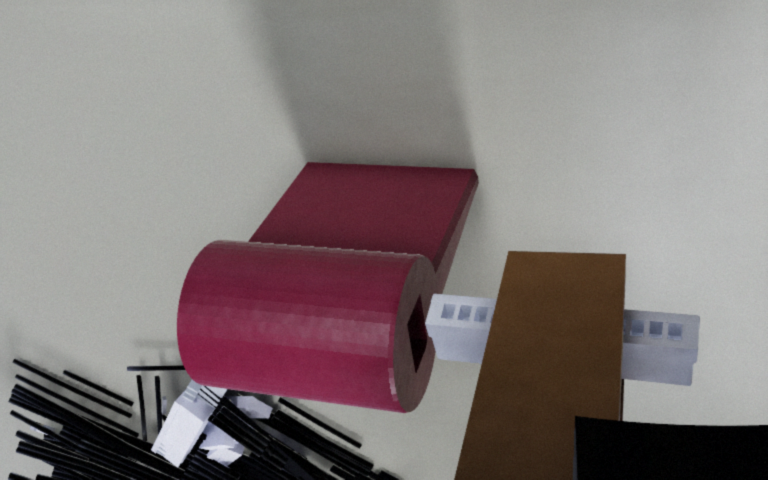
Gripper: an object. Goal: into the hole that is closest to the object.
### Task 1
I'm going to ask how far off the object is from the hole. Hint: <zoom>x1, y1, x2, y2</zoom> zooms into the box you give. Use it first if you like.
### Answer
<zoom>140, 10, 610, 480</zoom>
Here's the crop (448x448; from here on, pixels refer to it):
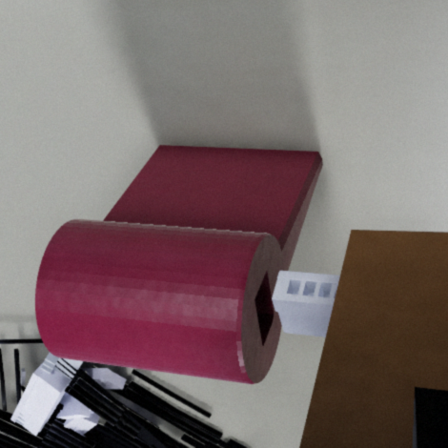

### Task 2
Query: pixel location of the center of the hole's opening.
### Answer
[264, 308]

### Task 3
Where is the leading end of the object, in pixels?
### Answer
[279, 301]

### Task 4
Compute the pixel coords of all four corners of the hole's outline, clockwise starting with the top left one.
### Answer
[267, 269], [274, 316], [262, 347], [254, 299]

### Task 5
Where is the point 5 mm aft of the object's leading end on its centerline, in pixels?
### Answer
[316, 305]

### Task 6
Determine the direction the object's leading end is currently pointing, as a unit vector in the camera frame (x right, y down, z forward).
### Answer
[-0.94, -0.06, 0.33]

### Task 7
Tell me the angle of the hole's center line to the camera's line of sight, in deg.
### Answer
74 degrees

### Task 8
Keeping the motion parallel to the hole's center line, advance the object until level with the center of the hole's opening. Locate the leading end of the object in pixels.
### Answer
[249, 298]

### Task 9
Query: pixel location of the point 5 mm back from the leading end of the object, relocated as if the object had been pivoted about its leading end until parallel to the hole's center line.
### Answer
[316, 305]

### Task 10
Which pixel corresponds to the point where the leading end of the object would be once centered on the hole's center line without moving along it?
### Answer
[293, 311]

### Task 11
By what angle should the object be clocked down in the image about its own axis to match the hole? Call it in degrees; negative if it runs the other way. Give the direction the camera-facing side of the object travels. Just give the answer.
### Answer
-11

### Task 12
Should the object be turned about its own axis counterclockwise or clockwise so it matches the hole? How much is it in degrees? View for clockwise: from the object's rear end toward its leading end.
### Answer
clockwise, 11 degrees

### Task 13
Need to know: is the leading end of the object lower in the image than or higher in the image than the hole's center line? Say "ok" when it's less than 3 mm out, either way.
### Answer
ok

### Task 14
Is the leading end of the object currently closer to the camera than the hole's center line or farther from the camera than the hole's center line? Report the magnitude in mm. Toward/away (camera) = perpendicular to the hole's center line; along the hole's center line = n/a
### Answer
closer, 8 mm

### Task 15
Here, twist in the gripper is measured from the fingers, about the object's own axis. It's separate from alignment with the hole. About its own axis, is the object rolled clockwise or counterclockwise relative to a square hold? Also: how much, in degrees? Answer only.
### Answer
counterclockwise, 10 degrees
